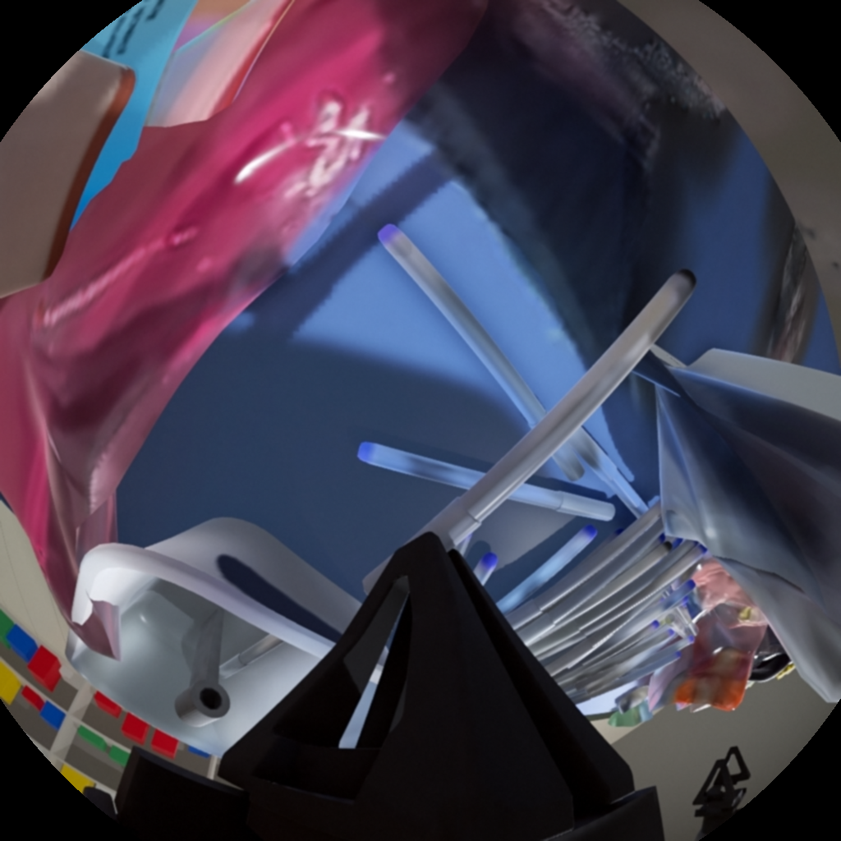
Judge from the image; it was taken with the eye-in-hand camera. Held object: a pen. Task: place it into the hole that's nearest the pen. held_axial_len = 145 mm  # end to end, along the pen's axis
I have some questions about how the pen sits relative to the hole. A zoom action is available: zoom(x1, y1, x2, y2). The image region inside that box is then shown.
zoom(110, 430, 480, 800)
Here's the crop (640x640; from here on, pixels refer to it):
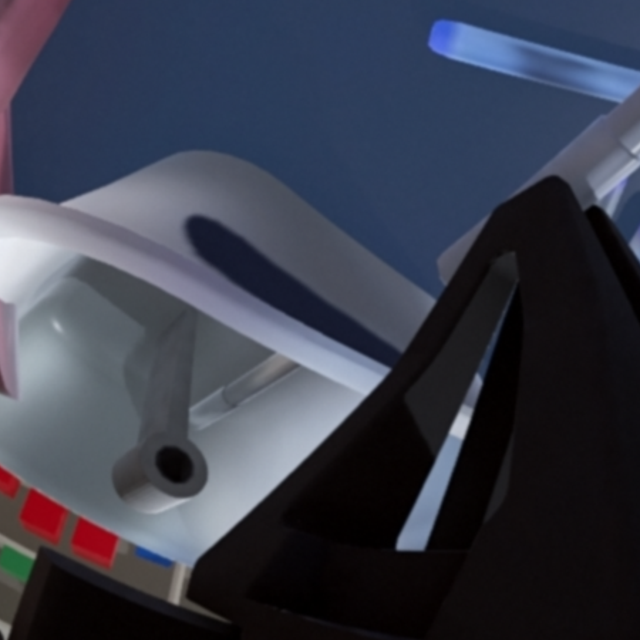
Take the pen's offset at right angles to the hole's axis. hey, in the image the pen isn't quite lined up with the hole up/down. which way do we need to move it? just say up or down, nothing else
down
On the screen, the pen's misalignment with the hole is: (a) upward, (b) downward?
(a) upward
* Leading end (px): (452, 279)
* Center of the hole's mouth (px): (175, 464)
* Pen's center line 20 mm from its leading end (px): (528, 219)
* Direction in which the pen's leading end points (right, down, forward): [-0.70, 0.70, 0.14]
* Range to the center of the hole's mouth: 21.4 cm
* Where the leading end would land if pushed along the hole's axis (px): (186, 458)
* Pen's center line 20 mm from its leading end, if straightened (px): (528, 220)
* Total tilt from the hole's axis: 0 degrees
